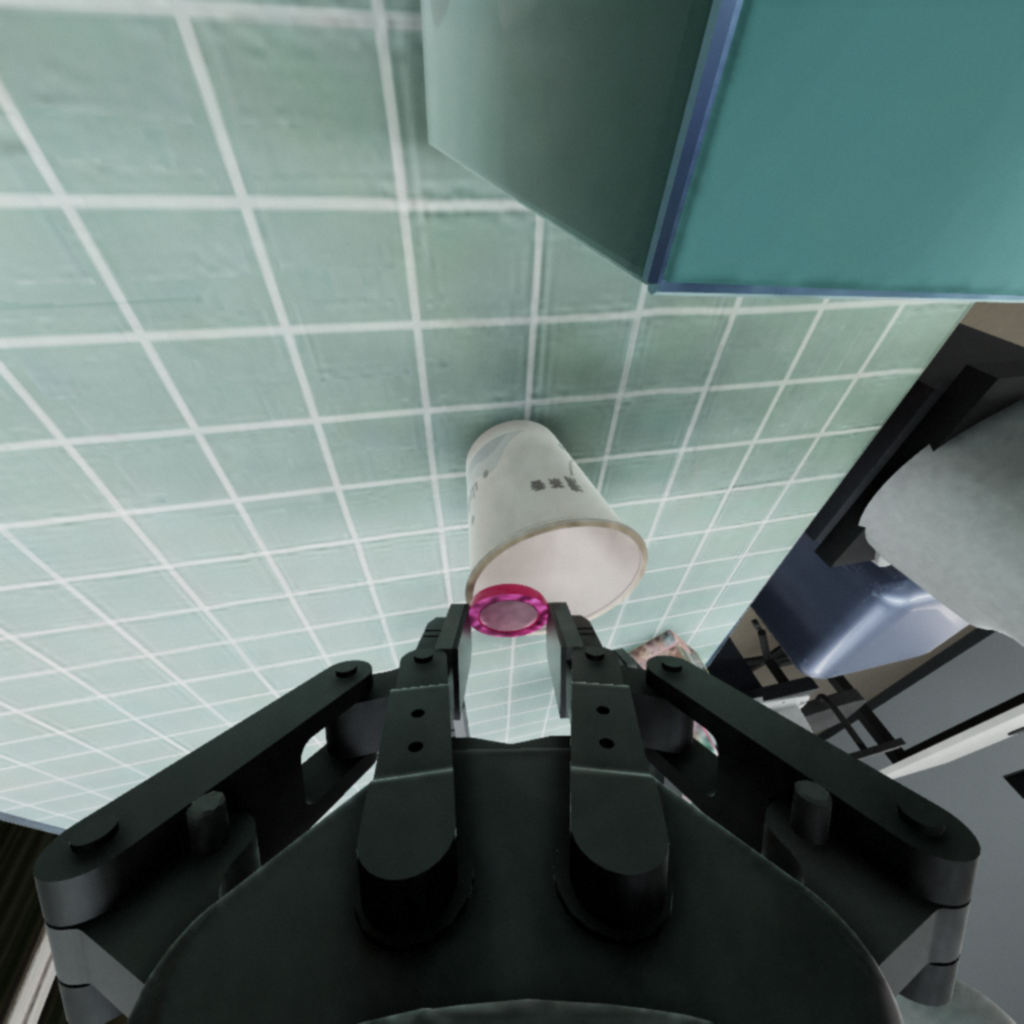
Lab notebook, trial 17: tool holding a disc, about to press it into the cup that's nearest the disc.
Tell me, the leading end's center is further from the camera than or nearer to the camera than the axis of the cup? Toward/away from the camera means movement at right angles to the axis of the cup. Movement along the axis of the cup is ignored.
Nearer
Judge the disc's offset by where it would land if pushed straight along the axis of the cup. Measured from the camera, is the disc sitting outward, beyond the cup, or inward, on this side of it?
Inward
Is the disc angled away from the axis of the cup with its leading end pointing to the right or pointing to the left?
Right
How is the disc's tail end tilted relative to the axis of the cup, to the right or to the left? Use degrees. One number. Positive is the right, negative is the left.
-11.2
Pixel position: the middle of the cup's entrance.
(559, 585)
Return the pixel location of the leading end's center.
(508, 603)
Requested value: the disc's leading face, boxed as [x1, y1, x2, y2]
[470, 580, 546, 623]
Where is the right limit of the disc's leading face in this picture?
(545, 597)
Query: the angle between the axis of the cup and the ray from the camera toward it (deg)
57.0°
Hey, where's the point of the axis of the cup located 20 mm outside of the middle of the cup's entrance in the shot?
(576, 630)
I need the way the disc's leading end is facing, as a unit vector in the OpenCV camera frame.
[-0.02, -0.70, 0.71]
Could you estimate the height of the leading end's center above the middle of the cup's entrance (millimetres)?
5.5 mm
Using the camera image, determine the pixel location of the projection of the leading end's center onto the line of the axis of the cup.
(564, 596)
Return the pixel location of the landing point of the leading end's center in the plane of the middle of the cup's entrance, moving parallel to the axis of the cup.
(505, 591)
